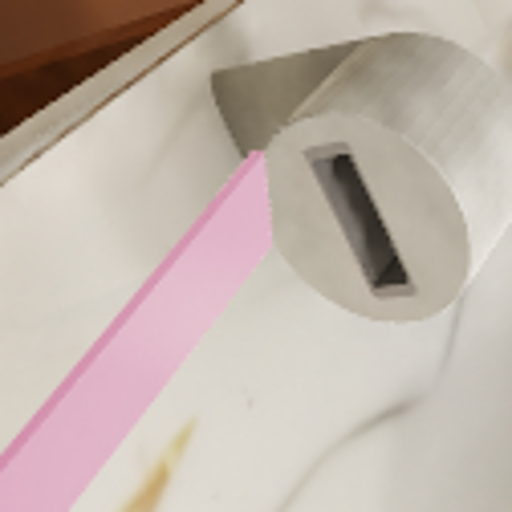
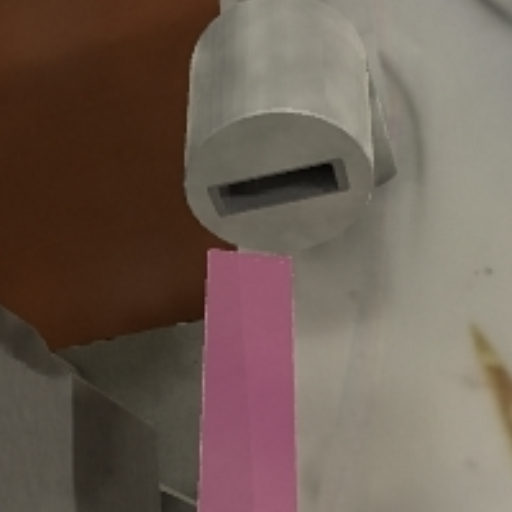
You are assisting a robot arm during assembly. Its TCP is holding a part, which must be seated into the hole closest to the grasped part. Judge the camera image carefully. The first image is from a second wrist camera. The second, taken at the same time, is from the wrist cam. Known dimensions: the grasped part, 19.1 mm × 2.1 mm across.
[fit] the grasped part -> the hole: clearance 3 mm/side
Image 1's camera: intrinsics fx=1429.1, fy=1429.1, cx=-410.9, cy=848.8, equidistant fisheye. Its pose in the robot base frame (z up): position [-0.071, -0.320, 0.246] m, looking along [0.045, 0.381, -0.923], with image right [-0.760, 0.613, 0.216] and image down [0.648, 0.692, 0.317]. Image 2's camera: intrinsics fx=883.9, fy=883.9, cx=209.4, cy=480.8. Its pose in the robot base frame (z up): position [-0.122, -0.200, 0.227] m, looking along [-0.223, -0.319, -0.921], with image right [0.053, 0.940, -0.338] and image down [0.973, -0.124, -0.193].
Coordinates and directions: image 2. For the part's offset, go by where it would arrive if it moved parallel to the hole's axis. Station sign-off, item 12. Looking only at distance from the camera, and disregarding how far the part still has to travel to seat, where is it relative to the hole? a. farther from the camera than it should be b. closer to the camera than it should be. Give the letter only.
a

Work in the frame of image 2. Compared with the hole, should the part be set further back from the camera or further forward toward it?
Further forward

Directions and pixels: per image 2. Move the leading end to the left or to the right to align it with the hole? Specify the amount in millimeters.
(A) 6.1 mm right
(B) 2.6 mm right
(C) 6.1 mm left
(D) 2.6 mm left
A

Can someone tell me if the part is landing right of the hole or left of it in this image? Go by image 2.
It's landing left of it.

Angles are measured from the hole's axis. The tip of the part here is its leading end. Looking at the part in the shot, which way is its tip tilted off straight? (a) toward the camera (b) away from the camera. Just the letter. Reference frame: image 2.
b

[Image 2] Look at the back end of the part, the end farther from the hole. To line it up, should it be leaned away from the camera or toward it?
Away

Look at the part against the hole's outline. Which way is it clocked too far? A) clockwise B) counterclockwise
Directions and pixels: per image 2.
A

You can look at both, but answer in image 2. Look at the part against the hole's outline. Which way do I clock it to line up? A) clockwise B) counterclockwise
B

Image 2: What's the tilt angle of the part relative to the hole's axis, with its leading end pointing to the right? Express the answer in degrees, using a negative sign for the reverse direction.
-1

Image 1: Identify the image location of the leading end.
(264, 197)

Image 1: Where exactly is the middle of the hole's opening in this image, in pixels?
(361, 222)

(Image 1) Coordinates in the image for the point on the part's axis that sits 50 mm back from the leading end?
(135, 360)

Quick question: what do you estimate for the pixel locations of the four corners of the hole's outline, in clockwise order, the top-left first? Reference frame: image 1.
(310, 160), (348, 152), (410, 283), (372, 288)

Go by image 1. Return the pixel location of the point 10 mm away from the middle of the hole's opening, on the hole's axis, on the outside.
(338, 250)

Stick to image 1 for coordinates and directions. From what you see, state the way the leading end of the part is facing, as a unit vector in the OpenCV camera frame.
[0.64, -0.73, 0.23]

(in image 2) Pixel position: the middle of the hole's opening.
(278, 188)

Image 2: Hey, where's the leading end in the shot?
(250, 254)

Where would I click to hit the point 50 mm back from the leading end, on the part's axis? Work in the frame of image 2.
(248, 439)

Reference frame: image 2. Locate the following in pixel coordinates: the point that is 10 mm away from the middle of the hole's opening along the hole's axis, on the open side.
(278, 224)

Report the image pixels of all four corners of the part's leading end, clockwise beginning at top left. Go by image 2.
(209, 246), (292, 256), (290, 263), (207, 253)

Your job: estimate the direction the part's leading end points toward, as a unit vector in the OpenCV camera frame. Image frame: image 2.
[0.03, -0.86, 0.50]

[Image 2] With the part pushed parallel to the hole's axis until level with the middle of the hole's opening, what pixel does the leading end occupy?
(250, 237)

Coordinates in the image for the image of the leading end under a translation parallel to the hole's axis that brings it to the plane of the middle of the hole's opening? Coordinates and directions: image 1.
(277, 183)
